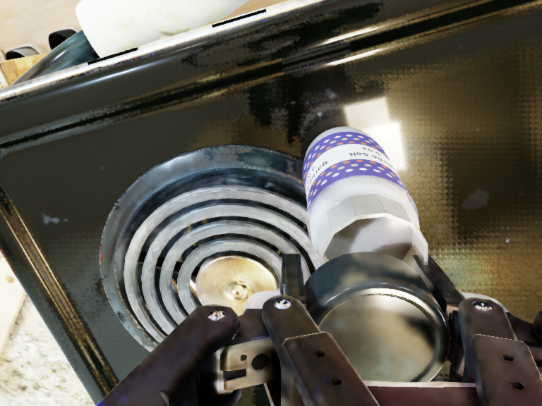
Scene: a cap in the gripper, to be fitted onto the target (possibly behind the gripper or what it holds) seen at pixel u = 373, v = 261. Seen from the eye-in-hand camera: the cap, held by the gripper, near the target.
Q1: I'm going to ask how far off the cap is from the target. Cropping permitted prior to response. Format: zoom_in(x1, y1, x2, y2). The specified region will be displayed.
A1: zoom_in(190, 136, 460, 406)
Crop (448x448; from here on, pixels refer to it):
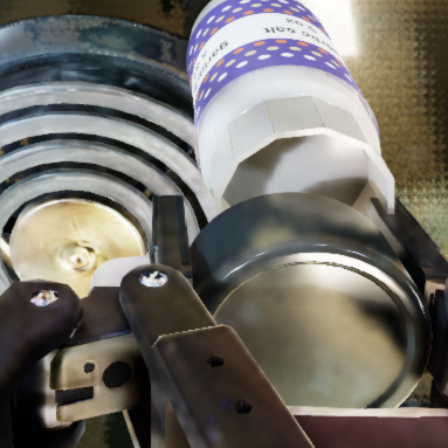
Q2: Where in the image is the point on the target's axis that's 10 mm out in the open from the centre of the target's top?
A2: (312, 234)
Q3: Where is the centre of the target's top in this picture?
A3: (304, 208)
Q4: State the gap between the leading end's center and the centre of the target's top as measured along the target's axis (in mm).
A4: 10.9 mm
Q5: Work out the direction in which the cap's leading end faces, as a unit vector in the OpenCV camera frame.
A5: [0.02, -0.35, 0.94]
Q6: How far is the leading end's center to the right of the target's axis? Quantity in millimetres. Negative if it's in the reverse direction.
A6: -8.0
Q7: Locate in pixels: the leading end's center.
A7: (285, 283)
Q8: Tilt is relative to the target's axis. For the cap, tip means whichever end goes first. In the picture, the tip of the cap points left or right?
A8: left
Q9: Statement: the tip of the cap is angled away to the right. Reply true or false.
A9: false
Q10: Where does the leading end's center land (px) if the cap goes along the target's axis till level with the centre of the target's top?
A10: (278, 253)
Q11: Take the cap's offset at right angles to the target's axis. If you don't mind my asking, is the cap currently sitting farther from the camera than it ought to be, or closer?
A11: farther
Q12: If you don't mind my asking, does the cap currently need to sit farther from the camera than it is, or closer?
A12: closer
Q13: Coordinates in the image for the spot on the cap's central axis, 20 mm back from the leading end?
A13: (305, 346)
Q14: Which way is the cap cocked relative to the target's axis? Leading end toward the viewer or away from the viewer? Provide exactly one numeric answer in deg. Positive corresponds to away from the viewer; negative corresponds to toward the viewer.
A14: 3
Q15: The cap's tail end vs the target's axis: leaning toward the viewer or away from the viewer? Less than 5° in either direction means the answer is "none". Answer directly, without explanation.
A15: none
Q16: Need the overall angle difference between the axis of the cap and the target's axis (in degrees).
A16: 4°
